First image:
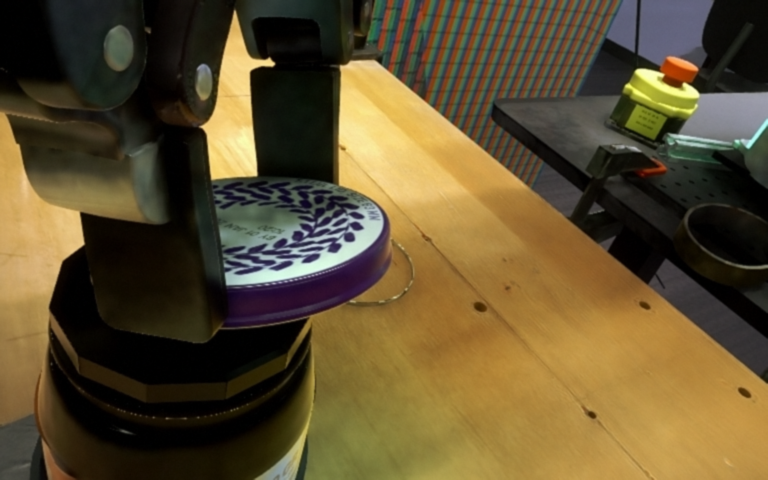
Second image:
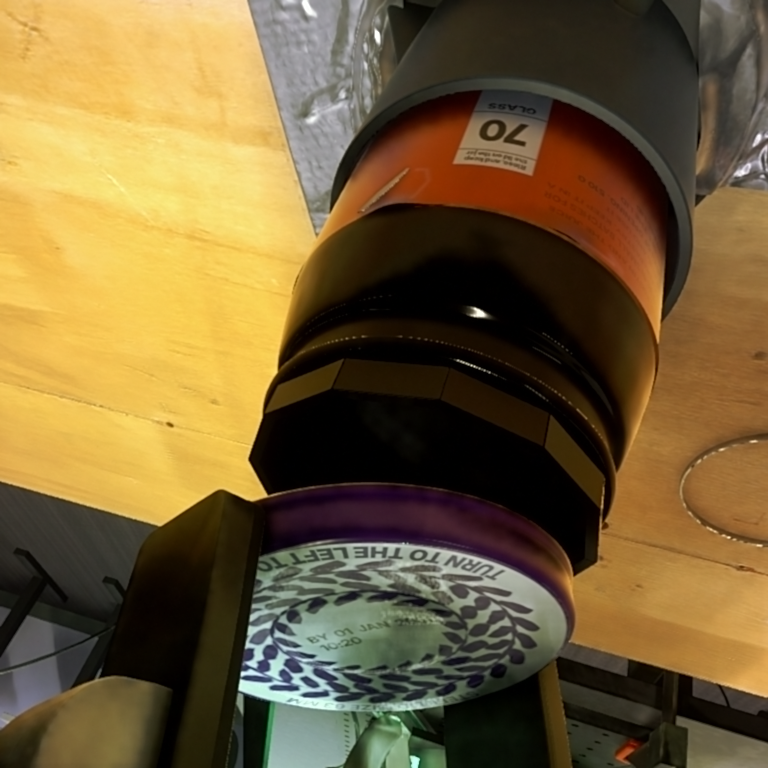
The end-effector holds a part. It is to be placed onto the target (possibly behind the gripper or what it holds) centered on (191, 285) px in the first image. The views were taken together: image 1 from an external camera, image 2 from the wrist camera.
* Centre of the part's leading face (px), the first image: [249, 252]
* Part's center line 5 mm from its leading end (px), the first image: [248, 232]
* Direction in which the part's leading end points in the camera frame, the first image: [-0.02, 0.91, 0.40]
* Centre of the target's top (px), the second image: [416, 509]
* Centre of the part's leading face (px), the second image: [369, 596]
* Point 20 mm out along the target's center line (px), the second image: [381, 624]
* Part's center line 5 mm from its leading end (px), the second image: [369, 624]
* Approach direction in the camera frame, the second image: [0.28, -0.74, 0.61]
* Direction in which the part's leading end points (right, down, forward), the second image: [-0.01, -0.73, 0.68]
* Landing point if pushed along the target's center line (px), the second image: [388, 535]
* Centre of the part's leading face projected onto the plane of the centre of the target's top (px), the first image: [245, 288]

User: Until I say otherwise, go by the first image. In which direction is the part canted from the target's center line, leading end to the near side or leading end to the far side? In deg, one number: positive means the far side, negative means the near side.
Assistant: -15

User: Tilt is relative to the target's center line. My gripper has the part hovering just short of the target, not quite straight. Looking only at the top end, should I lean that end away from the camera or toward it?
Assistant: Toward the camera.

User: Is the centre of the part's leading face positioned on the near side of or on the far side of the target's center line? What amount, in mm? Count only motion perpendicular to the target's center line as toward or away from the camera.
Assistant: 0.2 mm to the far side

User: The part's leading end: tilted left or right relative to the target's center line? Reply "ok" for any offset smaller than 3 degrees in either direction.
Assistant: Right

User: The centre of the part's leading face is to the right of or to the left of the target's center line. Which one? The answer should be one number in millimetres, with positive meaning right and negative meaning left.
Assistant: 12.5

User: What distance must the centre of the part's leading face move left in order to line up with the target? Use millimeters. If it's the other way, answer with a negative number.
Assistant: 12.5
